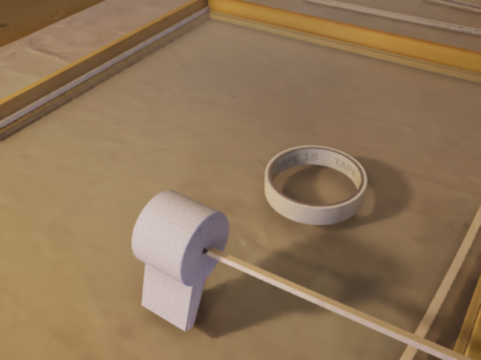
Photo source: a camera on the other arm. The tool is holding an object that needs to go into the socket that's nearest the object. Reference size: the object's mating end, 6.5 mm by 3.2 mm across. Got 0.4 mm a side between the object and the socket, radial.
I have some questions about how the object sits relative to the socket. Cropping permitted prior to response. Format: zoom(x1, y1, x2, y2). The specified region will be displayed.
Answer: zoom(150, 200, 250, 300)
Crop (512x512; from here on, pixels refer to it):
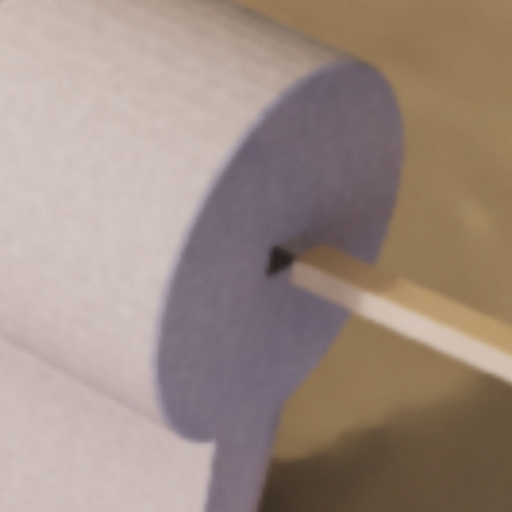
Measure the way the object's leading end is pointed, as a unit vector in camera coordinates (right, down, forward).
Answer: [-0.83, -0.28, 0.49]
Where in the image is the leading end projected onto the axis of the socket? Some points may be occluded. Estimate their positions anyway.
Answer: (308, 264)
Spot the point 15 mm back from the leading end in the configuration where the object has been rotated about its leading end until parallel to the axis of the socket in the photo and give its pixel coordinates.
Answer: (415, 318)
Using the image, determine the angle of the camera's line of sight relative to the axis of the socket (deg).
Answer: 63.6
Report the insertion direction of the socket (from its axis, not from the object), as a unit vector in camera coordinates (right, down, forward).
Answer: [-0.83, -0.34, 0.44]
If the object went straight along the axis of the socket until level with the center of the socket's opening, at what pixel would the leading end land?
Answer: (285, 252)
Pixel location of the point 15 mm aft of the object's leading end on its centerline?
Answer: (415, 310)
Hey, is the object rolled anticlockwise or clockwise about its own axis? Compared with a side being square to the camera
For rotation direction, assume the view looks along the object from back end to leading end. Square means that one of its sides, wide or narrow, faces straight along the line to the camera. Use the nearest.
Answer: Anticlockwise
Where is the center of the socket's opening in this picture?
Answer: (287, 253)
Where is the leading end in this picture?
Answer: (307, 263)
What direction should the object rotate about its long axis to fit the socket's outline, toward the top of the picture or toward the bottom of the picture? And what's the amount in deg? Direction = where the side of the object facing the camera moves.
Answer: Hard to tell from this view: probably between 6.0° up and 25.0° down. I'd look again from closer, or from another side.
